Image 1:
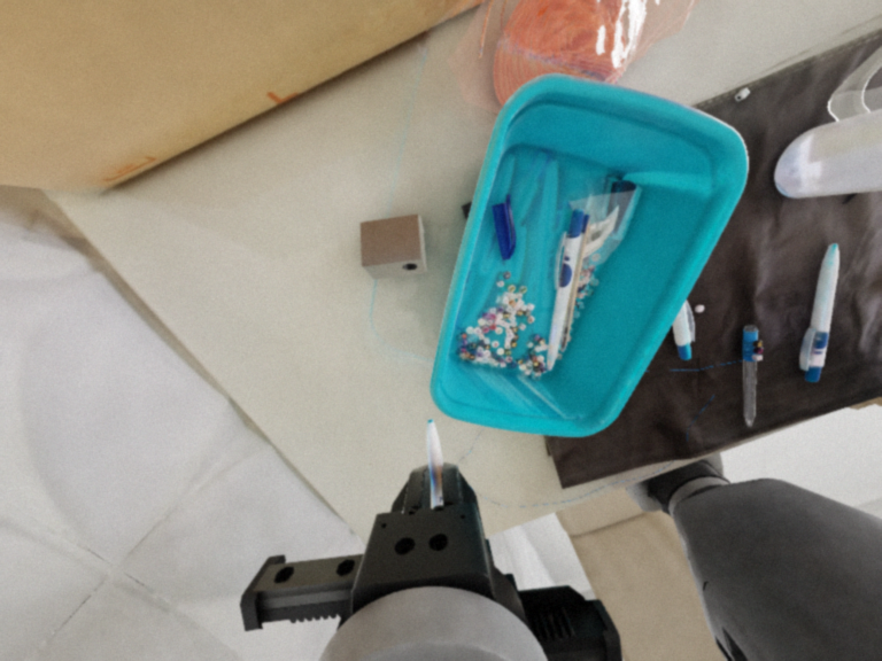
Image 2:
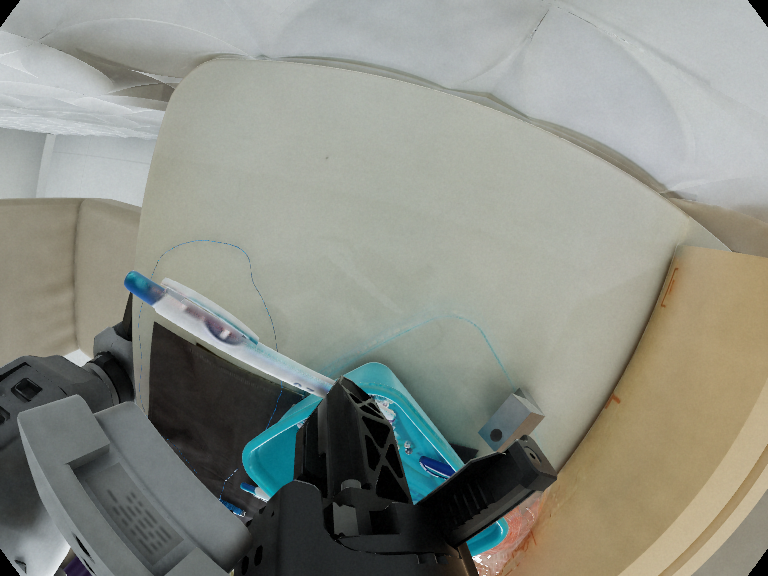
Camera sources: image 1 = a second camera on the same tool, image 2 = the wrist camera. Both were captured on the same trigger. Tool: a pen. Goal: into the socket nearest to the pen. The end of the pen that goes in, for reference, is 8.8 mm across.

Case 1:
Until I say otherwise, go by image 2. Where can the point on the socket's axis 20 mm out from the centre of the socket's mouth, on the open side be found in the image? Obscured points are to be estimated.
x=483, y=433
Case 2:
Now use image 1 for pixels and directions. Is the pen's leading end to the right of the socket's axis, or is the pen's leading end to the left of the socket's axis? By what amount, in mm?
5.8 mm right
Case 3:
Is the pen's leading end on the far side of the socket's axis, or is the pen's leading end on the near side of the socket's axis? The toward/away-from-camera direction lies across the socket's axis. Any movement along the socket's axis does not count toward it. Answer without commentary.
far side
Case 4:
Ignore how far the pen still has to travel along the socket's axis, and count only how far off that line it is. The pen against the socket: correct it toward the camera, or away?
toward the camera
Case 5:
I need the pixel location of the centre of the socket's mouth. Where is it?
x=410, y=266
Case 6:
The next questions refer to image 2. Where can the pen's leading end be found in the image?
x=394, y=416
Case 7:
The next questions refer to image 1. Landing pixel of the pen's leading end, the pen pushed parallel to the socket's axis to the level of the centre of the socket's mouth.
x=418, y=270
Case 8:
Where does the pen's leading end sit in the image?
x=430, y=419
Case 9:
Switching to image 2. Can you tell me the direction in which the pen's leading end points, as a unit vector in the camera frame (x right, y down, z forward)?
[0.78, 0.50, 0.37]
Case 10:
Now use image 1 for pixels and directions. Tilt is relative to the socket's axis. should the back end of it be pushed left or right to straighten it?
left
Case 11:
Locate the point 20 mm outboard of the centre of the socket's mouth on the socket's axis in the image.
x=411, y=295
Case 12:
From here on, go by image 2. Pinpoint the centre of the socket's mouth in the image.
x=496, y=435
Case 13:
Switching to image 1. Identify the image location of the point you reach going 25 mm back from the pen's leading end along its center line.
x=434, y=458
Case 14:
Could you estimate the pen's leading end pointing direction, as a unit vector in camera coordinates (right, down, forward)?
[-0.11, -0.99, -0.03]
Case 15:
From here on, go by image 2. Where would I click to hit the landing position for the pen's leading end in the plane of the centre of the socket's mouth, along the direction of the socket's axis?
x=486, y=433
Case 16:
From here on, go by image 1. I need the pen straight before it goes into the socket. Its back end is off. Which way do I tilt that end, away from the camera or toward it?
Toward the camera.
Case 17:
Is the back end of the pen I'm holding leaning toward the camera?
No.
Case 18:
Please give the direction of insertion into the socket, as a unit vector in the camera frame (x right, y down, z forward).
[-0.09, -0.98, 0.20]
